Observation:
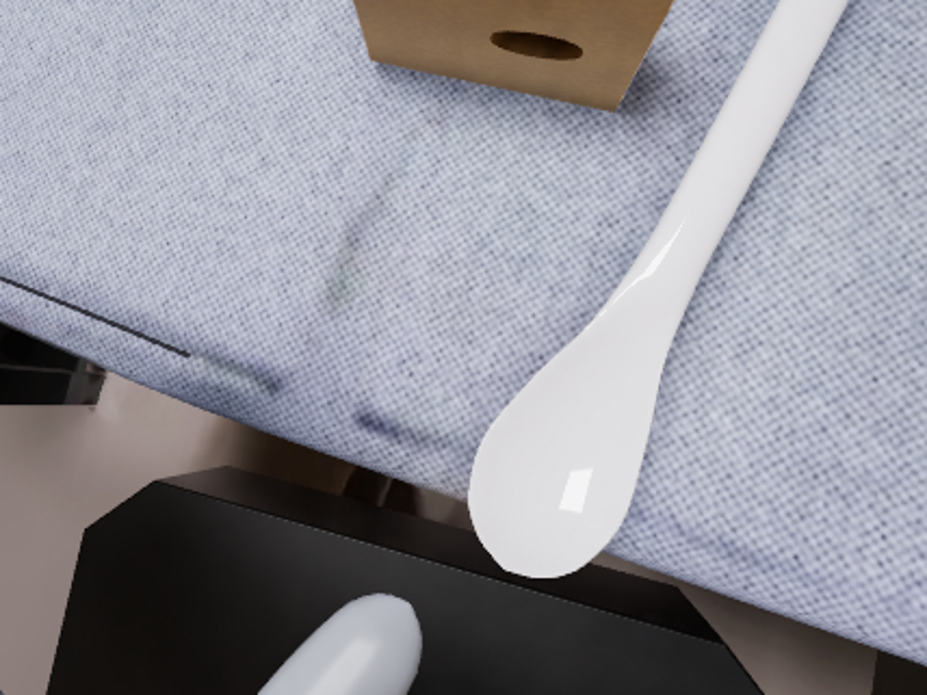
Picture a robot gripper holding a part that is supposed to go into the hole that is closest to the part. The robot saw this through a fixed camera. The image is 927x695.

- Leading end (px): (409, 603)
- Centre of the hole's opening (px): (535, 45)
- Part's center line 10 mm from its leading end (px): (369, 653)
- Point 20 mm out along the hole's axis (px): (507, 144)

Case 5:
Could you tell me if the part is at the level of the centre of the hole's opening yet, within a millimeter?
No
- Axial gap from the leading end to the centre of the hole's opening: 100 mm
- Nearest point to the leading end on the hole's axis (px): (382, 589)
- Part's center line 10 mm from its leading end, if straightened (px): (392, 667)

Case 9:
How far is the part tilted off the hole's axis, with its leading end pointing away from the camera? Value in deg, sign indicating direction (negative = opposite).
+10

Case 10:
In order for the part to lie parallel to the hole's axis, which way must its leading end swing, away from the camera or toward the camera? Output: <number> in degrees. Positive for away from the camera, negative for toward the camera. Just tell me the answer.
-10

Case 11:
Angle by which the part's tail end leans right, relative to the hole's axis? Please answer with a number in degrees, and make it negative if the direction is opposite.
-24

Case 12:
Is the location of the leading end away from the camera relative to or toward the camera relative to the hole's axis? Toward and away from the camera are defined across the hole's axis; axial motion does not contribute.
Toward

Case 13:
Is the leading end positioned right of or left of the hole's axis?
Right

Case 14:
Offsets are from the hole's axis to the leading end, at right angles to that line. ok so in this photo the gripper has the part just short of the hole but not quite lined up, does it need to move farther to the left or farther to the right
farther to the left
